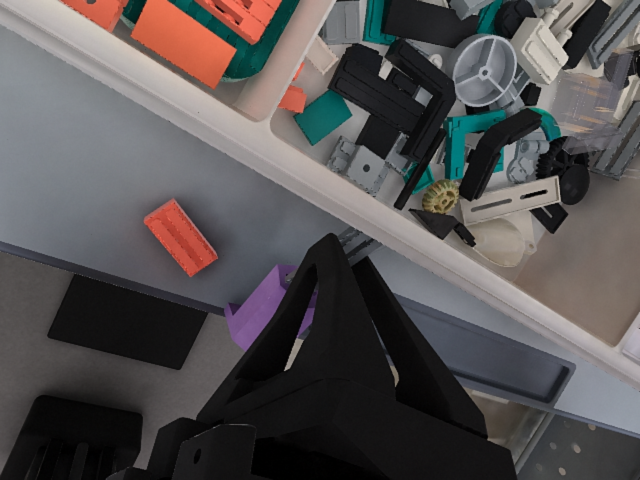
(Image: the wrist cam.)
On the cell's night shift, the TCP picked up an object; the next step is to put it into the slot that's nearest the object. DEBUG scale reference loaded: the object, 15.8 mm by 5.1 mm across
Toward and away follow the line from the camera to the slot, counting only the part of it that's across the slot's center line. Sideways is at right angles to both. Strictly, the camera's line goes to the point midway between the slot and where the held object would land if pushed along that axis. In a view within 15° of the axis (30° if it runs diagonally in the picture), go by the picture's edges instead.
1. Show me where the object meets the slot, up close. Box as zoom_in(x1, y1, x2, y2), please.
zoom_in(250, 190, 400, 340)
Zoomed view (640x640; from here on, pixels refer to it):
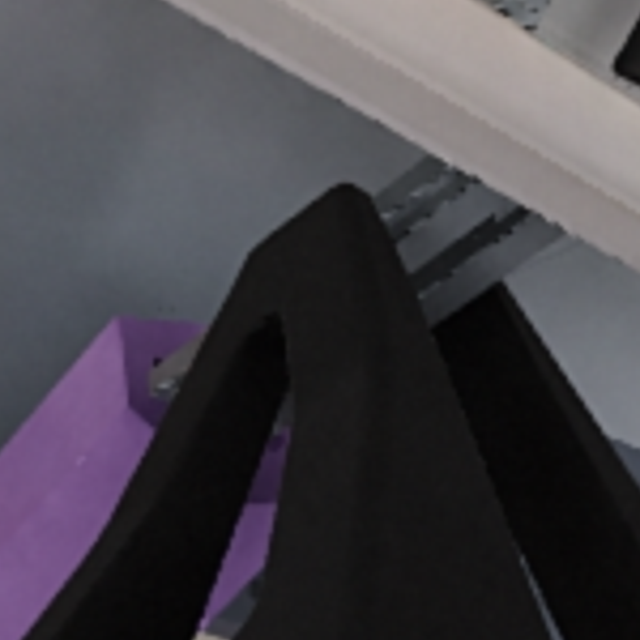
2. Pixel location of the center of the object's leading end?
[210, 411]
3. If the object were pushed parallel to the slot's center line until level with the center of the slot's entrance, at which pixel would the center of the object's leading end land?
[202, 419]
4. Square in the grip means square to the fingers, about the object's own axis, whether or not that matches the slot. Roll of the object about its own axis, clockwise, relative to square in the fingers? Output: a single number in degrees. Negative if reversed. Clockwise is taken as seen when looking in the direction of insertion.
-11
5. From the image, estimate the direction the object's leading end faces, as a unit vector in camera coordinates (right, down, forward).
[-0.64, 0.52, 0.56]
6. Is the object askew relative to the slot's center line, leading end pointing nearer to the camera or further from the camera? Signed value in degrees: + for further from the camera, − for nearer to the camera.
12
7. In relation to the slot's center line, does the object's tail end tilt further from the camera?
No
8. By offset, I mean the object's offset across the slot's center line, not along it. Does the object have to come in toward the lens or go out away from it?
out
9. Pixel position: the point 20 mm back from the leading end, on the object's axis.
[336, 318]
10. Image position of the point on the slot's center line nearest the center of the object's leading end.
[229, 399]
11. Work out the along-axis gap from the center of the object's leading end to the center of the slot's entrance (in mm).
1.3
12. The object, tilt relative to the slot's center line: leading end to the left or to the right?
Left
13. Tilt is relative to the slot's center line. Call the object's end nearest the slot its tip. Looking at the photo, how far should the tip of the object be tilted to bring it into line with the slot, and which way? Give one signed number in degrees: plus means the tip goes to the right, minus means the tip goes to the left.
9°
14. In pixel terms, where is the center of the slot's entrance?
[221, 408]
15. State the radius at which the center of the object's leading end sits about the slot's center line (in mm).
4.7
